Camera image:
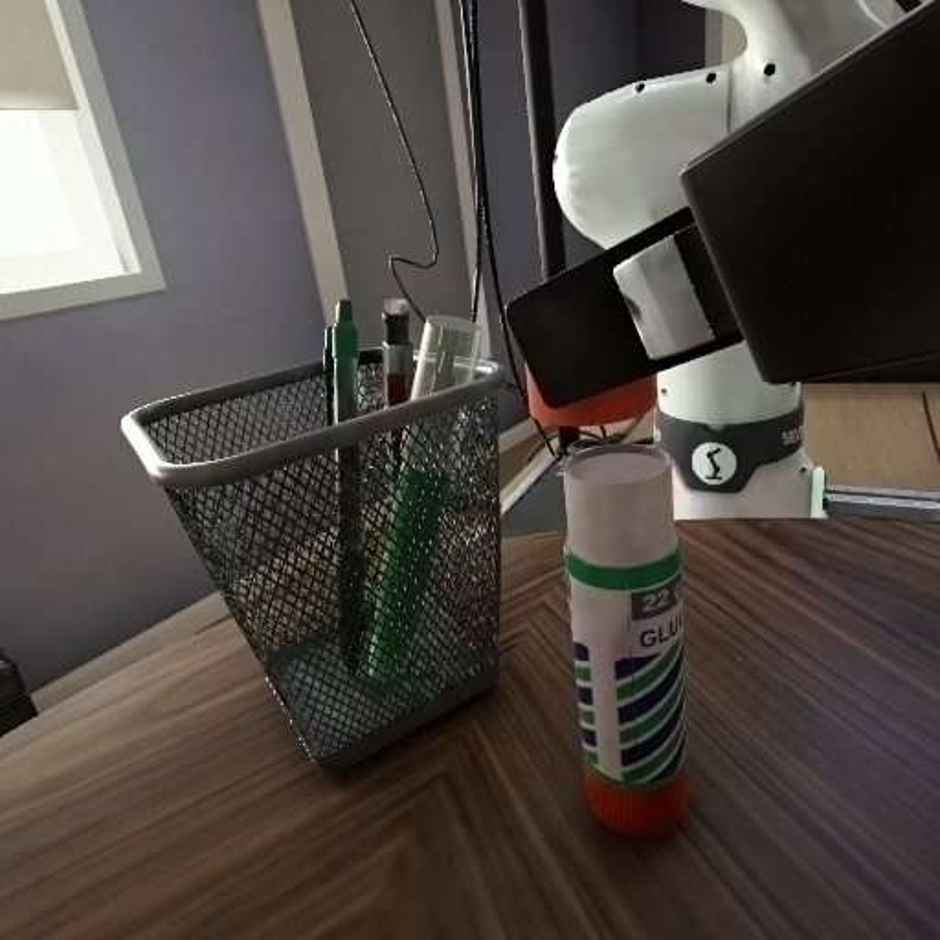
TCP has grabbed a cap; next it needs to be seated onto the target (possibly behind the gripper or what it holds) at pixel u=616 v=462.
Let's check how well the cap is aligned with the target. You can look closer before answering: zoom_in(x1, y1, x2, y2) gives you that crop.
zoom_in(510, 330, 750, 570)
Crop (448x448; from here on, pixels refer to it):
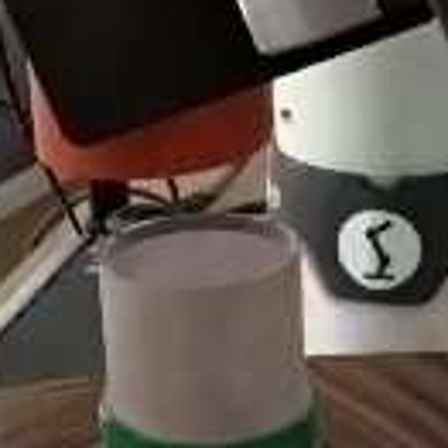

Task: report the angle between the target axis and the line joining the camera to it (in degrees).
68 degrees

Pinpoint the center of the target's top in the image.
(197, 247)

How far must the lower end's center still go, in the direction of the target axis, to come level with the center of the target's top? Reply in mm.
12.9 mm

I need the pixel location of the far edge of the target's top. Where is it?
(193, 212)

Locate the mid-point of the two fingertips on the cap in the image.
(105, 13)

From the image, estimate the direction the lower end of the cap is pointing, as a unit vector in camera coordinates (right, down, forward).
[0.14, 0.92, 0.36]

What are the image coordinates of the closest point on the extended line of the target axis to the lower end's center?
(190, 140)

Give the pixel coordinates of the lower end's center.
(152, 143)

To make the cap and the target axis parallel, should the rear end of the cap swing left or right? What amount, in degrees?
0 degrees

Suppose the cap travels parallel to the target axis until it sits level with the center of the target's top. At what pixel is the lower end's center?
(160, 249)

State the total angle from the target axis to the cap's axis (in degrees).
0 degrees
